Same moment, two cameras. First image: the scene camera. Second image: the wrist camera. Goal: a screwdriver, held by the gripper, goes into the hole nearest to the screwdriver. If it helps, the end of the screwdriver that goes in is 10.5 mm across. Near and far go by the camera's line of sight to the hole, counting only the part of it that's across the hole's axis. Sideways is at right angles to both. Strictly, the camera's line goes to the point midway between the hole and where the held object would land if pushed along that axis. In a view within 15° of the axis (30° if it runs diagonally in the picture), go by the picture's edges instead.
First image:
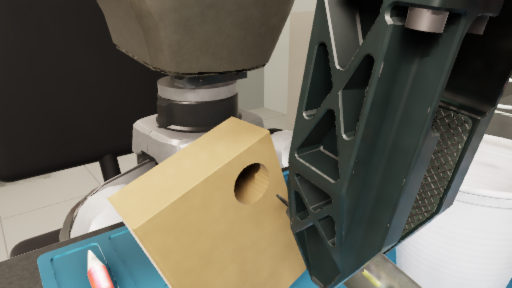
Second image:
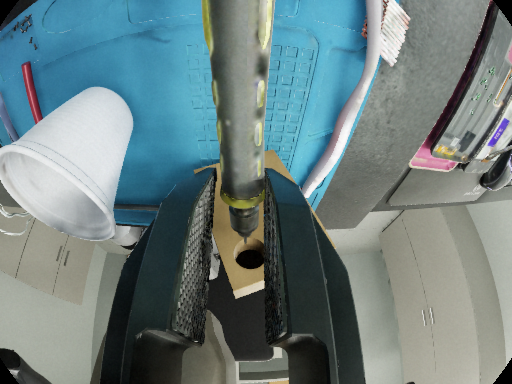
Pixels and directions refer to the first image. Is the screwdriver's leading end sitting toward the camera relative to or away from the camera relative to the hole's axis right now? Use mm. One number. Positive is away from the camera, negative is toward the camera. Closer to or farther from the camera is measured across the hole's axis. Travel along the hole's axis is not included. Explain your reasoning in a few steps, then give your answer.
The first image: leading end at (276, 194), hole at (252, 184)
The second image: leading end at (245, 243), hole at (250, 253)
Let g be the gap along the axis, d the offset away from the first image's camera, and s the offset downward in the first image
s ≈ -1.0 mm
In the first image it looks 8.8 mm out along the axis: 0.71 g + 0.7 d = 8.8
In the second image it looks -2.2 mm across the axis (right is positive): -0.8 d + 0.59 s = -2.2
Solving: g = 10.4 mm, d = 2.0 mm
Answer: +2.0

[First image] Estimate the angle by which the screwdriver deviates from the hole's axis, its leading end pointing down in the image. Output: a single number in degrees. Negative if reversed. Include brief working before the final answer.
Leading end at (276, 194)
30 mm back along its center line: (348, 256)
If it were straight, that would be at (351, 237)
The difference has a component of 18.1 px down in the image
At about 3.7 px/mm, that's 18.1 / 3.7 = 4.9 mm
Its back end leans asin(4.9 / 30) = 9° that way, so its leading end points up in the image
Answer: -9

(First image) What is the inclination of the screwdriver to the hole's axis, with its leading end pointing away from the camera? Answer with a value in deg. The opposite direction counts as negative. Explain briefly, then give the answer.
If it were straight, the screwdriver would be seen about 50° from end-on
It's seen about 59° from end-on
Its back end leans 59 - 50 = 9° away from the camera, so its leading end points toward the camera
Answer: -9
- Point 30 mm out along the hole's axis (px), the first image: (316, 221)
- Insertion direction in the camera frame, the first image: [-0.62, -0.27, 0.73]
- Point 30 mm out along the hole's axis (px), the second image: (251, 221)
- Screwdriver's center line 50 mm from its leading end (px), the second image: (241, 126)
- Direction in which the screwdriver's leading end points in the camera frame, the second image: [-0.01, 0.77, 0.64]
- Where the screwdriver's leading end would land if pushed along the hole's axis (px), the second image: (245, 252)
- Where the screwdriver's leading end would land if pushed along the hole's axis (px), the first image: (257, 183)

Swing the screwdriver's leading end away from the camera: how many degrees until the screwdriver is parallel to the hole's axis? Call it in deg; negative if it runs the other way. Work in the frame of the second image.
+13

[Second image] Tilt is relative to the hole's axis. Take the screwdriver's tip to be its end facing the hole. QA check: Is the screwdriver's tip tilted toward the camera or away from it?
The tip is tilted 13° toward the camera.
